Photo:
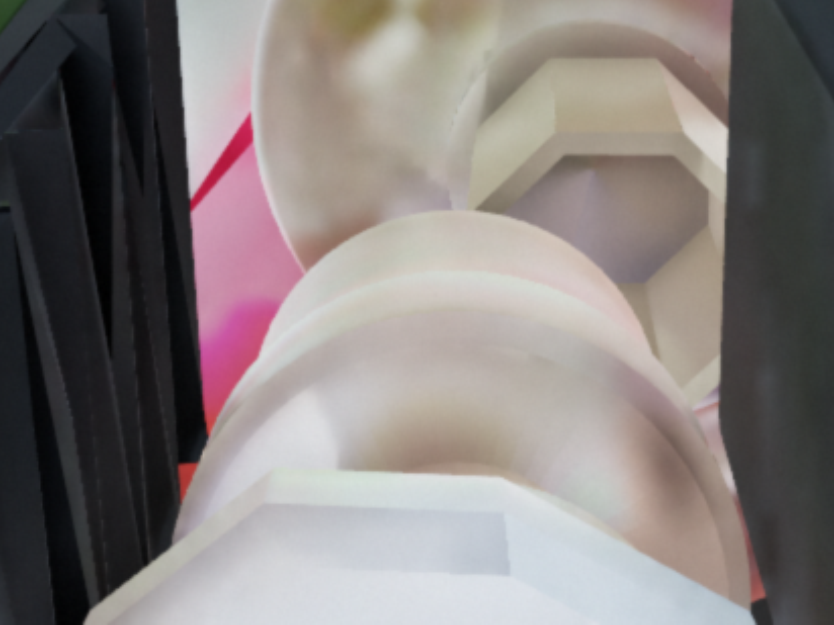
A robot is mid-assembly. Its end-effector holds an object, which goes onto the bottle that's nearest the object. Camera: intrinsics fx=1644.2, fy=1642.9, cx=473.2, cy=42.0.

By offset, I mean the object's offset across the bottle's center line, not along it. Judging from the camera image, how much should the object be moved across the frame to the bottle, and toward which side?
10 mm toward the right
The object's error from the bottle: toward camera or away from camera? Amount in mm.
Away from camera, 5 mm.
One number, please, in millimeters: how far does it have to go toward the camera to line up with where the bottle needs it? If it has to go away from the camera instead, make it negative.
+5 mm
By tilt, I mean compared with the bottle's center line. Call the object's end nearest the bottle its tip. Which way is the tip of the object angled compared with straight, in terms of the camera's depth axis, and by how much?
Away from the camera, 7.5°
